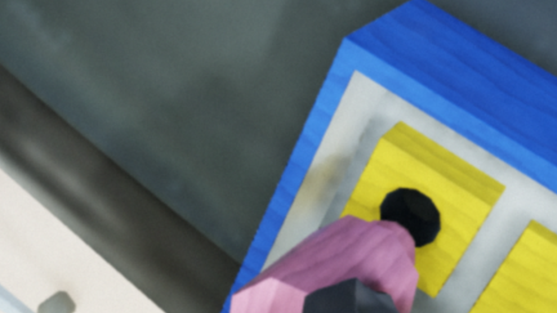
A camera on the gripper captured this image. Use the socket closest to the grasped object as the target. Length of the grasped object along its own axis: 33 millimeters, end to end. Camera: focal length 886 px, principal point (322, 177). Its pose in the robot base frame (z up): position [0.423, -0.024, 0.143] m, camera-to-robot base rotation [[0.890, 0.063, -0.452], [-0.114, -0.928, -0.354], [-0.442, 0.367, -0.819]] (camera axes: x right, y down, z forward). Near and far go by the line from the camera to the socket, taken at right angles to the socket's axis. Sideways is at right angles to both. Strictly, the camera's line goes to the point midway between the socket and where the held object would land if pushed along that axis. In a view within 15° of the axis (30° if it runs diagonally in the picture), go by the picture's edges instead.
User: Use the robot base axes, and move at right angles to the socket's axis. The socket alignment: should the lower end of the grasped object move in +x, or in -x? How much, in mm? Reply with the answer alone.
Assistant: -x, 4.0 mm

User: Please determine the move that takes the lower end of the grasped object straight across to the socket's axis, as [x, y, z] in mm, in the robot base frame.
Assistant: [-4.0, -3.5, 0.0]

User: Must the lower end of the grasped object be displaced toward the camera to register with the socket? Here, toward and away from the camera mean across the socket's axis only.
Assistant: no

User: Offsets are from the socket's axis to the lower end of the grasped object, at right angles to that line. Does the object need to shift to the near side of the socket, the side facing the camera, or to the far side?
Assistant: far

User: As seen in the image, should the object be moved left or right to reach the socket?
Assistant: Left

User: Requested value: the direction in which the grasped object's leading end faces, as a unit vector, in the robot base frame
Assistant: [0.02, -0.05, -1.00]

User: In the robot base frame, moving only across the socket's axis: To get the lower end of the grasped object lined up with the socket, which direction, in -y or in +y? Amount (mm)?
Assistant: -y, 3.5 mm

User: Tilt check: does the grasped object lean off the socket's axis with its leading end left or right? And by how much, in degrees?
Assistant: right, 3°

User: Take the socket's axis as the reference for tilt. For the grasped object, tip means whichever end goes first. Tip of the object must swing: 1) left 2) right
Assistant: 1
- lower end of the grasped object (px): (392, 243)
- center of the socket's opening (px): (407, 220)
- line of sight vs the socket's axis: 33°
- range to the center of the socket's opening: 15.4 cm
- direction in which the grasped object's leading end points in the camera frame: [0.47, -0.32, 0.82]
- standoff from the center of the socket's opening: 16.1 mm
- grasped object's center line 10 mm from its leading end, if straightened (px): (366, 273)
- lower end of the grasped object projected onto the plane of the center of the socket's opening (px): (427, 203)
